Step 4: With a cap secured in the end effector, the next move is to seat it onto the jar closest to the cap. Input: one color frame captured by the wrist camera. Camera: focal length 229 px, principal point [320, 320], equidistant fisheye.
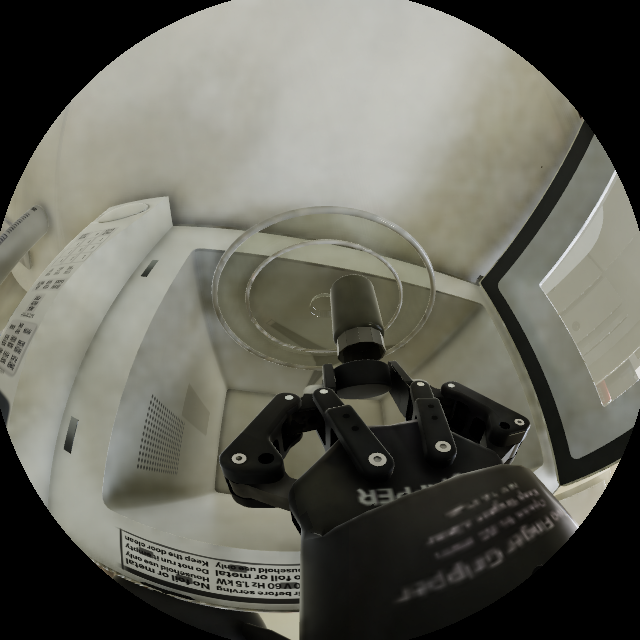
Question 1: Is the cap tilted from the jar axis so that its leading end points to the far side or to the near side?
Near side

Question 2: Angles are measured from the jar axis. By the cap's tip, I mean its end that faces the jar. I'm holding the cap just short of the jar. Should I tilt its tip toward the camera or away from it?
Away from the camera.

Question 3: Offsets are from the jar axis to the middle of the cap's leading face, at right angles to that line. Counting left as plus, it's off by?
2.9 mm

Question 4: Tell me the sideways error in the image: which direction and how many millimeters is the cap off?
Left, 2.9 mm

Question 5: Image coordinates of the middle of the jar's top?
[361, 355]

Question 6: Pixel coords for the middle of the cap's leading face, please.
[360, 370]

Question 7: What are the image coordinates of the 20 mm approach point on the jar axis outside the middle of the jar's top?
[365, 378]

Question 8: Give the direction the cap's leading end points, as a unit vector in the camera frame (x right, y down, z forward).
[-0.02, -0.83, 0.55]

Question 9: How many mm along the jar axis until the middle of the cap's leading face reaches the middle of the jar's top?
12.3 mm

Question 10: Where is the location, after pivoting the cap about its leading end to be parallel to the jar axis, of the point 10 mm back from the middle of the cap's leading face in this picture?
[361, 382]

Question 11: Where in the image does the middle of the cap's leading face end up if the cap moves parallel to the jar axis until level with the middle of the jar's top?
[358, 356]

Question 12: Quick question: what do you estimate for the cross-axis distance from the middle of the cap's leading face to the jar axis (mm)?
2.9
